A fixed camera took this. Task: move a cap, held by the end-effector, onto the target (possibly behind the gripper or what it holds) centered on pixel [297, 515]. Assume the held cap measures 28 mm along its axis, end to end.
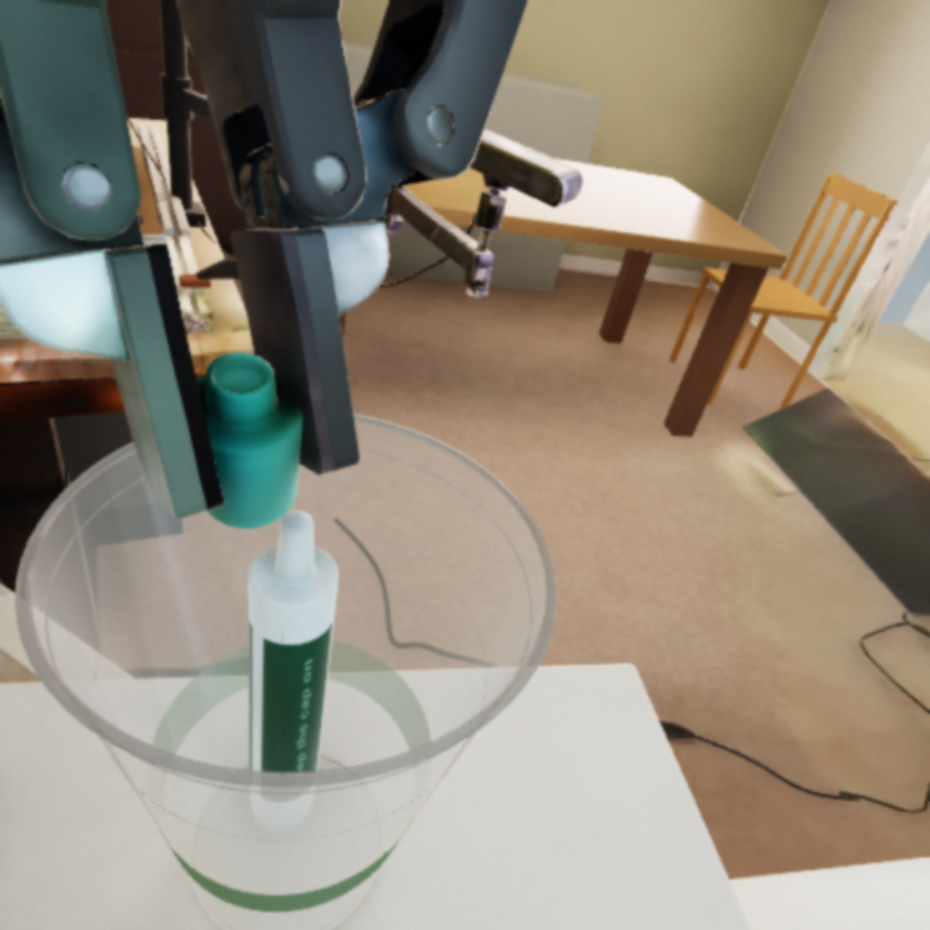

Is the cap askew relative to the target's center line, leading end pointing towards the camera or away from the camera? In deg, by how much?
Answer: away, 13 deg

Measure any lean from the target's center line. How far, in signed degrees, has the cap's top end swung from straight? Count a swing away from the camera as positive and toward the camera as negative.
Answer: -13°

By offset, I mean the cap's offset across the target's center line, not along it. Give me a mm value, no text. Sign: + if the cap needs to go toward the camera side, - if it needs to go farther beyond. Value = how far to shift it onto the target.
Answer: -2.2

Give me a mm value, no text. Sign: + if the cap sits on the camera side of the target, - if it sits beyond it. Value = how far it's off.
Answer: 2.2

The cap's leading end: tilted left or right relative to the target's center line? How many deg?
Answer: right, 2 deg

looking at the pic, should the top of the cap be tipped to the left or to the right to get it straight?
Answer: right

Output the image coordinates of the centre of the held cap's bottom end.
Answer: (248, 489)

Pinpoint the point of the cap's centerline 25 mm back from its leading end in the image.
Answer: (241, 386)

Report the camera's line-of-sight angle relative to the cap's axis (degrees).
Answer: 39 deg

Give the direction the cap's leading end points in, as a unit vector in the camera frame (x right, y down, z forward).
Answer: [-0.19, 0.65, 0.73]

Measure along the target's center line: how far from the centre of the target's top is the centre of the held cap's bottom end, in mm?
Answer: 7.9 mm

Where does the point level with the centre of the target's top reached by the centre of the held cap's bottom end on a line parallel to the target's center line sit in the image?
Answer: (248, 522)

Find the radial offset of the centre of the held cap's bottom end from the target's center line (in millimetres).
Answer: 9.2 mm
